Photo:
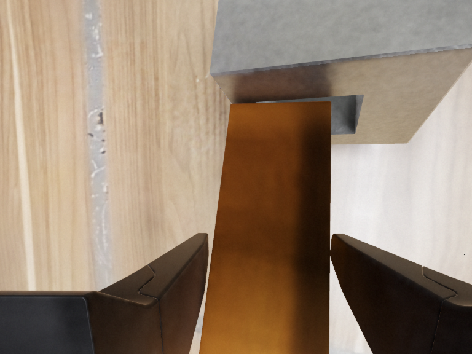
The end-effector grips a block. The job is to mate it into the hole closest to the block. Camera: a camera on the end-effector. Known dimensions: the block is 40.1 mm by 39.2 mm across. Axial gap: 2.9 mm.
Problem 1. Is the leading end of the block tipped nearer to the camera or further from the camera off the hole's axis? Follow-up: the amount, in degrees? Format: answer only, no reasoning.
further, 5°
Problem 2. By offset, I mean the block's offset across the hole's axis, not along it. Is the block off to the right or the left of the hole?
It's off to the left.
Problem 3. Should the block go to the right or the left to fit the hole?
It should go to the right.
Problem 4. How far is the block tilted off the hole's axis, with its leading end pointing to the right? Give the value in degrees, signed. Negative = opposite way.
0
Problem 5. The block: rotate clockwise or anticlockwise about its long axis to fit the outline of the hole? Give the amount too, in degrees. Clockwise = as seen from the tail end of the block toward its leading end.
anticlockwise, 6°
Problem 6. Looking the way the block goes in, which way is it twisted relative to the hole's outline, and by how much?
Clockwise, 6°
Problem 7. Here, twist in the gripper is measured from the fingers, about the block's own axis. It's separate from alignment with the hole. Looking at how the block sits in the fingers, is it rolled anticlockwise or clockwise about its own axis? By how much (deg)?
anticlockwise, 12°
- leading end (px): (281, 124)
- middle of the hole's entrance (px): (310, 119)
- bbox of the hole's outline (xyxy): [255, 94, 364, 136]
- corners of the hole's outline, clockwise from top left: (255, 102), (364, 94), (355, 133), (274, 136)
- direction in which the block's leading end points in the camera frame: [0.11, -0.95, 0.28]
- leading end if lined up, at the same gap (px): (309, 125)
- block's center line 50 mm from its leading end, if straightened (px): (274, 233)
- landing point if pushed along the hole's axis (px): (281, 118)
